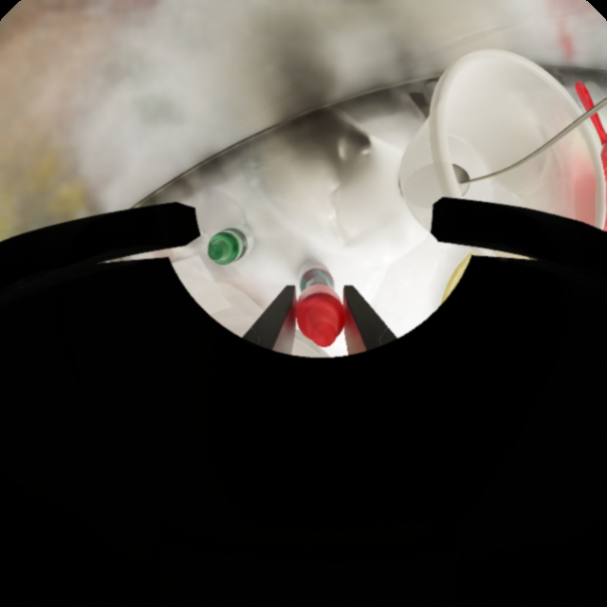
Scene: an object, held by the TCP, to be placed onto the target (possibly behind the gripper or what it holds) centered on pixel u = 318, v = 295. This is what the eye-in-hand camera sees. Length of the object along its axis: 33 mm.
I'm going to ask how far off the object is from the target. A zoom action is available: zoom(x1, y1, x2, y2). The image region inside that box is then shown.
zoom(240, 230, 360, 350)
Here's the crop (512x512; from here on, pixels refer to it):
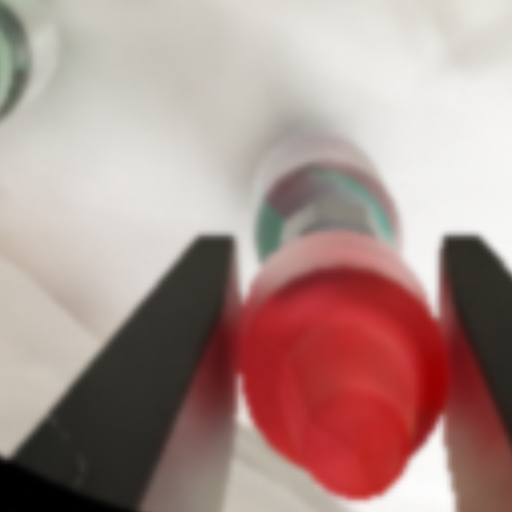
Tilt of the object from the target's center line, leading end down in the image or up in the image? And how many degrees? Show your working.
Leading end at [337, 328]
30 mm back along its center line: [341, 434]
If it were straight, that would be at [347, 440]
The difference has a component of 5.8 px up in the image
At about 11.16 px/mm, that's 5.8 / 11.16 = 0.5 mm
Its back end leans asin(0.5 / 30) = 1° that way, so its leading end points down in the image
Answer: 1 degree down
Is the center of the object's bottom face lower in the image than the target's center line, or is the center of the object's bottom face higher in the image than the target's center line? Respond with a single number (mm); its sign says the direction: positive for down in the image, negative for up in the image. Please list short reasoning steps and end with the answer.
Leading end at [337, 328], target at [335, 276]
Gap along the axis ≈ 39.0 mm
Pushed straight on, it lands at [329, 240]
Its miss has a component of 35.8 px up in the image
Scale that way ≈ 7.08 px/mm
Offset = 35.8 / 7.08 = 5.1 mm
Answer: -5.1
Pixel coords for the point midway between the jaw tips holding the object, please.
[329, 274]
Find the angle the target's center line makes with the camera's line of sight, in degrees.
16
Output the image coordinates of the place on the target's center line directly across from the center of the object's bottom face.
[344, 373]
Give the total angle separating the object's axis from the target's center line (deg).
1
